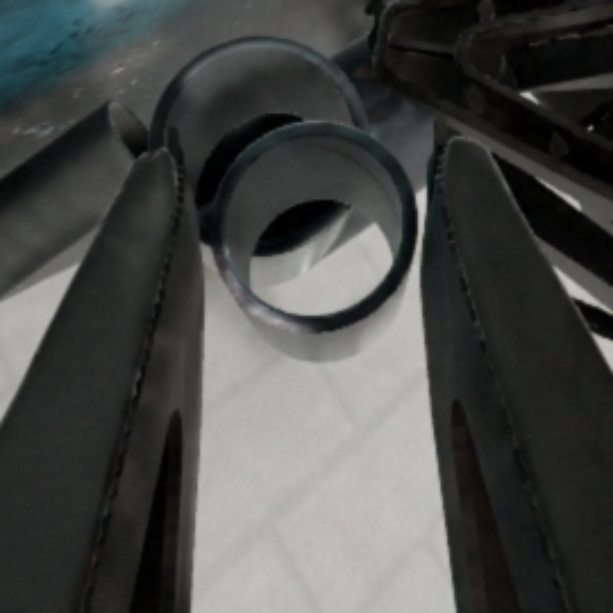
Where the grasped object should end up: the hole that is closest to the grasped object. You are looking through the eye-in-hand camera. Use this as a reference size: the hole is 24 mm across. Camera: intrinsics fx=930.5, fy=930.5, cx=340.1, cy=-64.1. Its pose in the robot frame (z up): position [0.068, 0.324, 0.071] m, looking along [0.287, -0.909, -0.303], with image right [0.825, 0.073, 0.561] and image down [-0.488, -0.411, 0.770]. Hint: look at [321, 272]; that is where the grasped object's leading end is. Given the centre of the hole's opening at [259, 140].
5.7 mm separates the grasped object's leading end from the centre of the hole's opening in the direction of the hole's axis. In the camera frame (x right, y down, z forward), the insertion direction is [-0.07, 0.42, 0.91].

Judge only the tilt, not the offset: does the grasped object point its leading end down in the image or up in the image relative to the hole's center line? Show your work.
Leading end at [321, 272]
20 mm back along its center line: [315, 230]
If it were straight, that would be at [332, 252]
The difference has a component of 22.0 px up in the image
At about 11.08 px/mm, that's 22.0 / 11.08 = 2.0 mm
Its tail end leans asin(2.0 / 20) = 6° that way, so its leading end points down in the image
Answer: Down
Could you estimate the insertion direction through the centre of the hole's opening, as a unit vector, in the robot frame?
[0.00, -1.00, 0.01]
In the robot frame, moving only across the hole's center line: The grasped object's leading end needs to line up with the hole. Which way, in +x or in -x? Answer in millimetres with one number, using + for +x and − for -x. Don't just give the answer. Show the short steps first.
Move right ≈ -7.7 mm, along [0.83, 0.01, 0.56]
Move down in the image ≈ -16.1 mm, along [-0.56, 0.01, 0.83]
x: -7.7 × 0.83 + -16.1 × -0.56 = 2.6 mm
Answer: +2.6
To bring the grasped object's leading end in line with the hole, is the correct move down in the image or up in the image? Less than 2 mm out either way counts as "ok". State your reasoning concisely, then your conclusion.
Leading end at [321, 272], hole at [259, 140]
Gap along the axis ≈ 5.7 mm
Pushed straight in, it lands at [319, 276]
Its miss has a component of 135.9 px down in the image
Scale that way ≈ 8.43 px/mm
Offset = 135.9 / 8.43 = 16.1 mm
Answer: Up
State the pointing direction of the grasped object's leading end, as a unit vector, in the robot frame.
[0.01, -0.99, 0.14]
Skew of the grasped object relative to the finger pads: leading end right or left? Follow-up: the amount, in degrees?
Right, 2°
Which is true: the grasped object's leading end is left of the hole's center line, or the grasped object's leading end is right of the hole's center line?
Right
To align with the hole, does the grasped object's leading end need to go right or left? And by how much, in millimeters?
Left, 7.7 mm
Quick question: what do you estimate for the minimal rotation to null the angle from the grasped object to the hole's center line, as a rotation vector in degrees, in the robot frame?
[7, 0, -1]
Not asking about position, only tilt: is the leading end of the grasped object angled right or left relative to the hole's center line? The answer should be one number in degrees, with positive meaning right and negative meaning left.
+5
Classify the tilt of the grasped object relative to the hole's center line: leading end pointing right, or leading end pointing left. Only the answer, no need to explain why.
Right
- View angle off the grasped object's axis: 11°
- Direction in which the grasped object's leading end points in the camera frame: [0.01, 0.51, 0.86]
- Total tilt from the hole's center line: 7°
